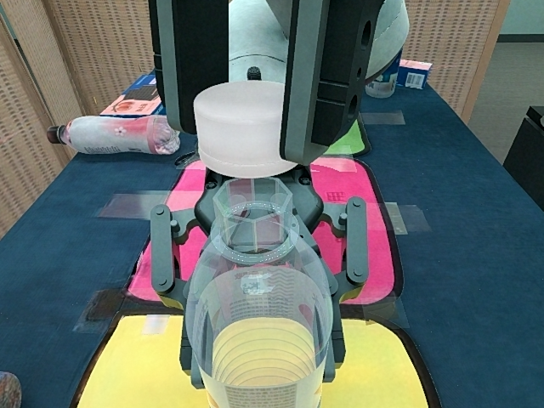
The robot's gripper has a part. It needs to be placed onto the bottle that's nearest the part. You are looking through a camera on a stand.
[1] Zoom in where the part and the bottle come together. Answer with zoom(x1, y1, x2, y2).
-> zoom(140, 50, 350, 260)
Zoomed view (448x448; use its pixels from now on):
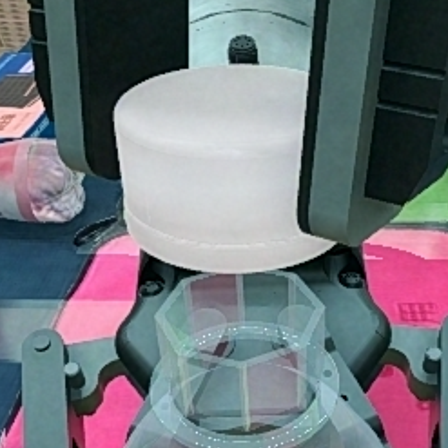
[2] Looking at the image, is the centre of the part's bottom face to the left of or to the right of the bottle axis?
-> right
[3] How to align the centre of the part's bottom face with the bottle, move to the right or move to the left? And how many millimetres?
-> left, 0.7 mm
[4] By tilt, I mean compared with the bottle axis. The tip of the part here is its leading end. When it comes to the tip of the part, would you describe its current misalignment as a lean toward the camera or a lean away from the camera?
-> Toward
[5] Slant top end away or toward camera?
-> toward
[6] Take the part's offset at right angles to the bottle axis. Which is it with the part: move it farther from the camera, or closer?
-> Move it closer to the camera, 1.4 mm.
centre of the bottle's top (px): x=240, y=310
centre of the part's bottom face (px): x=239, y=215
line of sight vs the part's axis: 62°
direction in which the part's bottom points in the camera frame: [0.00, 0.80, 0.59]
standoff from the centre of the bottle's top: 16.3 mm
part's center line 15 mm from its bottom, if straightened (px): x=232, y=115
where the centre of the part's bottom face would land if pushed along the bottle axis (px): x=244, y=305
